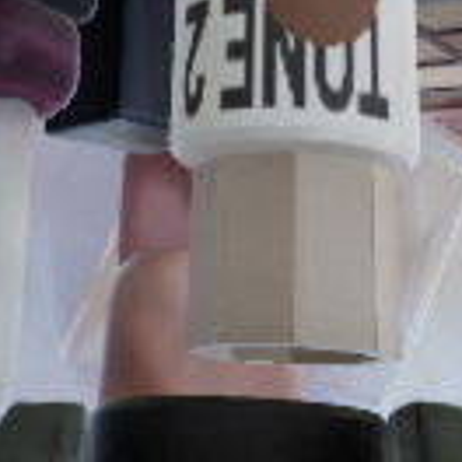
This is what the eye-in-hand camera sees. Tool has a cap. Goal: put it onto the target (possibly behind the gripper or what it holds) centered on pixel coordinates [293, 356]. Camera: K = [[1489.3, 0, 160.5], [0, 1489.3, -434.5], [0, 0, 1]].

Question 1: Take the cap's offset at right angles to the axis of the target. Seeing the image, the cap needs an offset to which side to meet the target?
The right
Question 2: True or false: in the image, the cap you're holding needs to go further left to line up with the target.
False
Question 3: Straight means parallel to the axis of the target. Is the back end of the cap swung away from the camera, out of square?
No
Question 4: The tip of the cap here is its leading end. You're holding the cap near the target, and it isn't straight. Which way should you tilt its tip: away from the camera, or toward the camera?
toward
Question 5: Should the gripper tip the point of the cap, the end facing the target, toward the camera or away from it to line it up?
Toward the camera
